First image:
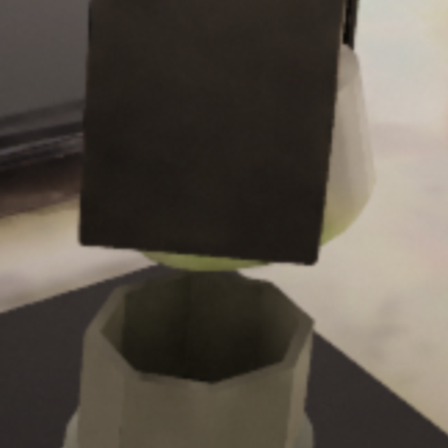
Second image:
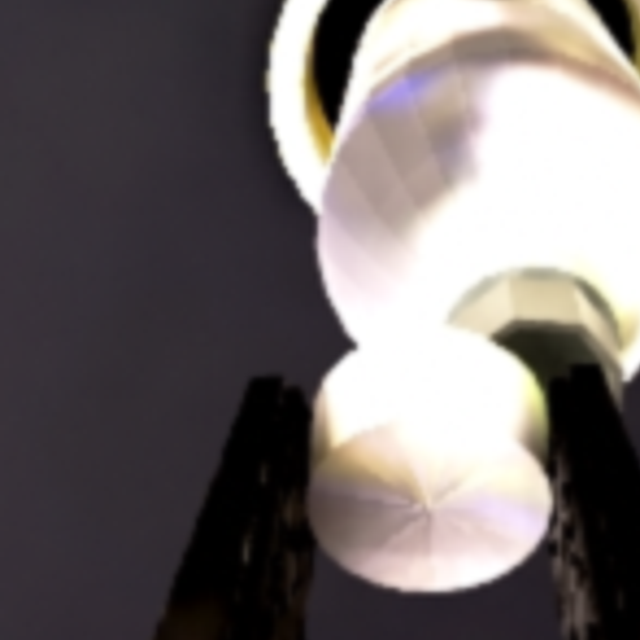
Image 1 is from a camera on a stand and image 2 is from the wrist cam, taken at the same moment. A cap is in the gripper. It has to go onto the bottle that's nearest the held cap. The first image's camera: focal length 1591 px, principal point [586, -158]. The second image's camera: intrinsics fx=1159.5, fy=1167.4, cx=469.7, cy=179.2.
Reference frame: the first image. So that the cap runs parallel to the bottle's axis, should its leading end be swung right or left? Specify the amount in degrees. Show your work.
Leading end at [249, 212]
10 mm back along its center line: [239, 130]
If it were straight, that would be at [257, 131]
The difference has a component of 18.4 px left
At about 9.16 px/mm, that's 18.4 / 9.16 = 2.0 mm
Its tail end leans asin(2.0 / 10) = 12° that way, so its leading end points right
Answer: 12 deg left
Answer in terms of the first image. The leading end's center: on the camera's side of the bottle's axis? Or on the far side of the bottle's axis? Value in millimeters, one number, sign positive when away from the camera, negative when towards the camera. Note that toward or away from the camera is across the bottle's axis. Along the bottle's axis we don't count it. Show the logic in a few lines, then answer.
The first image: leading end at [249, 212], bottle at [203, 327]
The second image: leading end at [430, 408], bottle at [539, 395]
Let g be the gap along the axis, d the offset away from the first image's camera, and s the offset to the right in the first image
s ≈ 3.6 mm
In the first image it looks 12.4 mm out along the axis: 0.85 g + 0.53 d - 0.01 s = 12.4
In the second image it looks -13.7 mm across the axis (right is positive): -1.0 d + 0.05 s = -13.7
Solving: g = 6.0 mm, d = 13.9 mm
Answer: 13.9
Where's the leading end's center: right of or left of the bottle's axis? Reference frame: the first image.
Right
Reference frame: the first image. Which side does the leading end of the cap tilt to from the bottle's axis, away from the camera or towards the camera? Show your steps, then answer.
Leading end at [249, 212]
10 mm back along its center line: [239, 130]
If it were straight, that would be at [257, 131]
The difference has a component of 1.3 px away from the camera
At about 3.93 px/mm, that's 1.3 / 3.93 = 0.3 mm
Its tail end leans asin(0.3 / 10) = 2° that way, so its leading end points towards the camera
Answer: Towards
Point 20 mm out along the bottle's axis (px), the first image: [220, 153]
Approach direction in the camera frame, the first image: [-0.14, 0.96, 0.24]
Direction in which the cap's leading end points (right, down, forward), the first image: [0.06, 0.97, 0.24]
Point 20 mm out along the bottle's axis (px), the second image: [554, 485]
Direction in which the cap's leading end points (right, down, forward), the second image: [-0.02, -0.52, 0.85]
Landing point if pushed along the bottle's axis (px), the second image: [430, 384]
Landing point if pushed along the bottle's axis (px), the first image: [244, 260]
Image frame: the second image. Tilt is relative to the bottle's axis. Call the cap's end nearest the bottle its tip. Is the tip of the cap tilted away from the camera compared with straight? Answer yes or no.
no
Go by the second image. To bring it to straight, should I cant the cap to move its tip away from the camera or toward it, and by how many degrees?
Tip away from the camera, 12°
